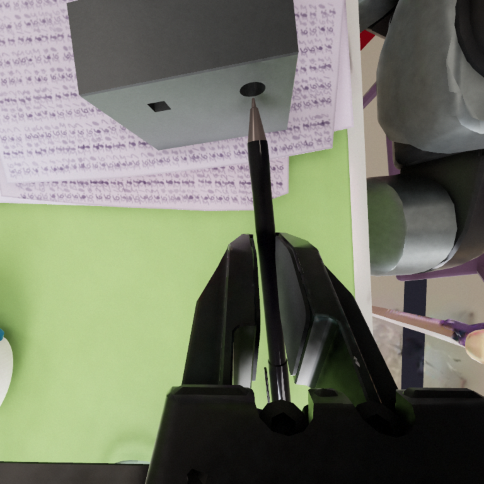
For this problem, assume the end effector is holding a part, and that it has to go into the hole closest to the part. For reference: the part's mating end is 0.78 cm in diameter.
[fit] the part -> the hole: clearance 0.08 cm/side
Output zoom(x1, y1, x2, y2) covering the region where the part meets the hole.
zoom(180, 40, 320, 180)
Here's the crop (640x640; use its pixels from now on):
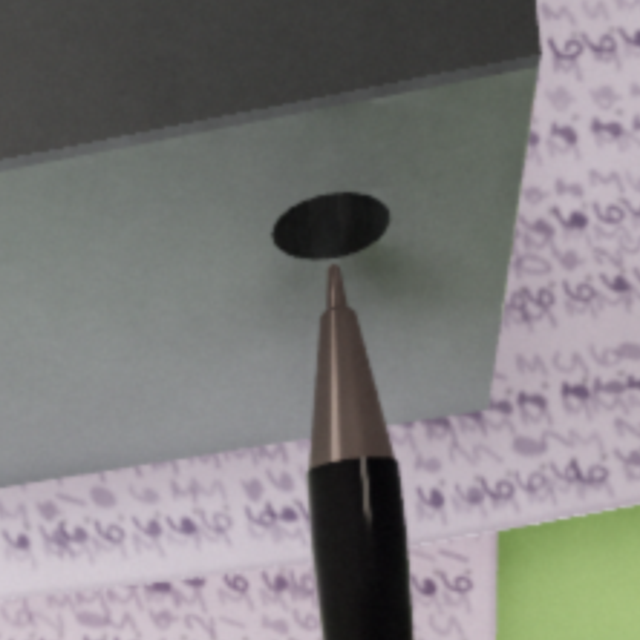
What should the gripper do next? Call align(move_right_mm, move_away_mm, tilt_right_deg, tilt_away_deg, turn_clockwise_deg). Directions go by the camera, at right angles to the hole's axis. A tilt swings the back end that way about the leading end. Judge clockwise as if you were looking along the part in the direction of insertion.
align(0.2, -2.3, 1, -8, 0)
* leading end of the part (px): (333, 263)
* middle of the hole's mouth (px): (331, 227)
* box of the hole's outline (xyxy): [271, 192, 390, 260]
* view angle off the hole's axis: 62 degrees
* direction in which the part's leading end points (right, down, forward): [-0.11, -0.98, -0.17]
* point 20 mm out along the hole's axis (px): (359, 480)
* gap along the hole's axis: 1.6 mm
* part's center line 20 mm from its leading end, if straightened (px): (360, 509)
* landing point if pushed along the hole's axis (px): (330, 243)
